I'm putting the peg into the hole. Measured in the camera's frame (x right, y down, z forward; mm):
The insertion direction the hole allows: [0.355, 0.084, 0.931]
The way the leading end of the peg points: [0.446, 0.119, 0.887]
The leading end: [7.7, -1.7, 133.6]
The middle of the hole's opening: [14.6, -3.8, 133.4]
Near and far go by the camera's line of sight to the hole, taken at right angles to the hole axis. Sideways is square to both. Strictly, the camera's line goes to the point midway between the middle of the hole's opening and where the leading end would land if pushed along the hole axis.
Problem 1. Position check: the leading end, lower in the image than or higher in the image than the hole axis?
Lower
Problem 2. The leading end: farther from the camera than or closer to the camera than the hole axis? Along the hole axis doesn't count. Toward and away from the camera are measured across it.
Farther
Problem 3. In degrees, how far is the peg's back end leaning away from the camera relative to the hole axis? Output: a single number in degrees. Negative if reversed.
+6
